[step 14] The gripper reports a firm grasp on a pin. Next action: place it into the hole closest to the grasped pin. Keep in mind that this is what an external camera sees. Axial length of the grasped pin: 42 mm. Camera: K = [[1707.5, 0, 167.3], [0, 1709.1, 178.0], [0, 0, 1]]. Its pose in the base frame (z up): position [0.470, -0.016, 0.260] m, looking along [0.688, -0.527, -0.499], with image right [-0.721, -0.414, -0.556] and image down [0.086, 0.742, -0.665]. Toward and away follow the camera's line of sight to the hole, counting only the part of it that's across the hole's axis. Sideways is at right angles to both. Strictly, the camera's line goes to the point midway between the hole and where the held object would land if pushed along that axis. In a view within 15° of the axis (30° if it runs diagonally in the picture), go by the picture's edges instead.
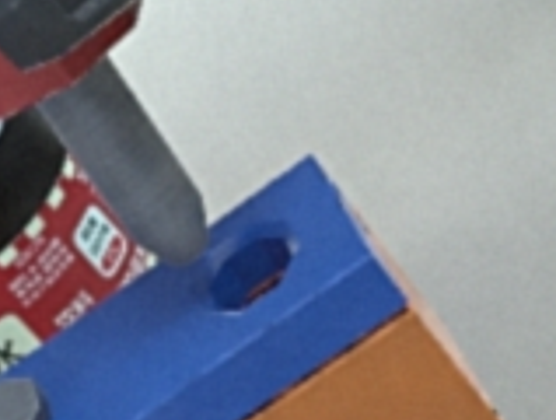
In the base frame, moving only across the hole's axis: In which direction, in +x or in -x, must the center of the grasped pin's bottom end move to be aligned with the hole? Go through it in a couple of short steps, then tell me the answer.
Move right ≈ 2.7 mm, along [-0.60, -0.80, 0.00]
Move away from the camera ≈ -0.1 mm, along [0.80, -0.60, 0.00]
x: 2.7 × -0.6 + -0.1 × 0.8 = -1.7 mm
Answer: -x
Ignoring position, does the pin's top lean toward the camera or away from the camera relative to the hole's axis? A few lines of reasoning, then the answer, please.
Bottom at (190, 252)
10 mm back along its center line: (129, 162)
If it were straight, that would be at (123, 173)
The difference has a component of 5.3 px away from the camera
At about 5.9 px/mm, that's 5.3 / 5.9 = 0.9 mm
Its top leans asin(0.9 / 10) = 5° that way, so its bottom points toward the camera
Answer: Away
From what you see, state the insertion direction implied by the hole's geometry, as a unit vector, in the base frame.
[0.00, 0.00, -1.00]
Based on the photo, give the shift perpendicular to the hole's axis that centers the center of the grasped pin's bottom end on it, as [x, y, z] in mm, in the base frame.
[-1.7, -2.1, 0.0]
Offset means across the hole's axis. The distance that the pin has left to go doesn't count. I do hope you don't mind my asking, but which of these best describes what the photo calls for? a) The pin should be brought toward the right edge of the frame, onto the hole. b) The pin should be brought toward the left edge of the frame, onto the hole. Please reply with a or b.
a
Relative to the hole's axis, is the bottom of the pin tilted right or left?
Left
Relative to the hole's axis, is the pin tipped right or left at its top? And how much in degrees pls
Right, 5°
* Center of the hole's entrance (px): (244, 266)
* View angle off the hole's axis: 56°
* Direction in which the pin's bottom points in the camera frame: [0.51, 0.75, 0.42]
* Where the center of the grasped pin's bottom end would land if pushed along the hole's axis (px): (219, 287)
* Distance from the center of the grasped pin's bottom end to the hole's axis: 2.7 mm
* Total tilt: 7°
